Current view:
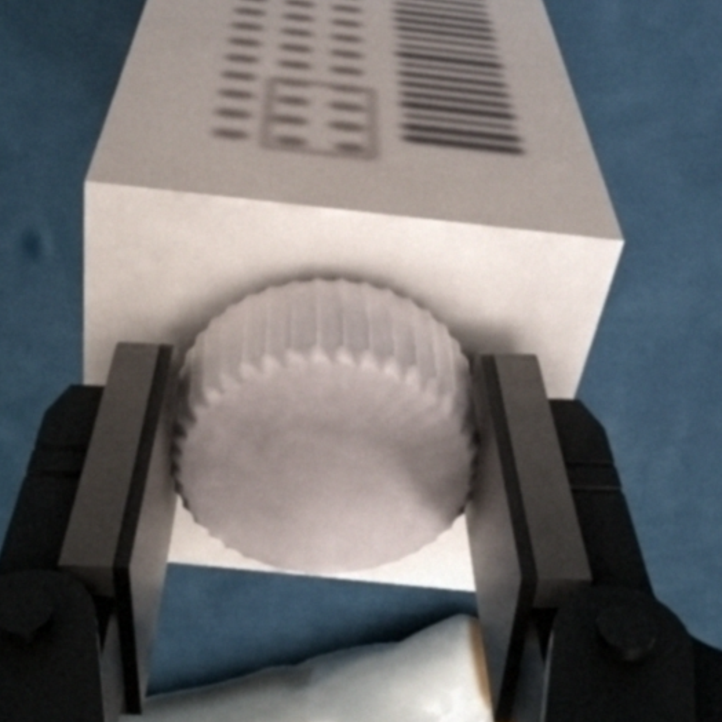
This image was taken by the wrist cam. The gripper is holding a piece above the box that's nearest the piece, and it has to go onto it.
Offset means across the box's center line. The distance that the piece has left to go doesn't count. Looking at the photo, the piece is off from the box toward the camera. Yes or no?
Yes
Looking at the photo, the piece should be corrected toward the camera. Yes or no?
No
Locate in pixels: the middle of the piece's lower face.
[325, 397]
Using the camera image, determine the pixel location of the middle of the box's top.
[324, 413]
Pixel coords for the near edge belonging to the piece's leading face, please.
[328, 275]
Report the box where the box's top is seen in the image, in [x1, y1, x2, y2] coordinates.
[81, 179, 626, 595]
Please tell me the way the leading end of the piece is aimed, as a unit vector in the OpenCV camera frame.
[0.01, -0.58, 0.81]
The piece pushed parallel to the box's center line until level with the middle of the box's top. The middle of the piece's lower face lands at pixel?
[325, 383]
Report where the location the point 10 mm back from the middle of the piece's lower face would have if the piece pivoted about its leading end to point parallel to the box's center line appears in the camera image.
[324, 452]
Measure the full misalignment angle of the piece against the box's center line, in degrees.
1
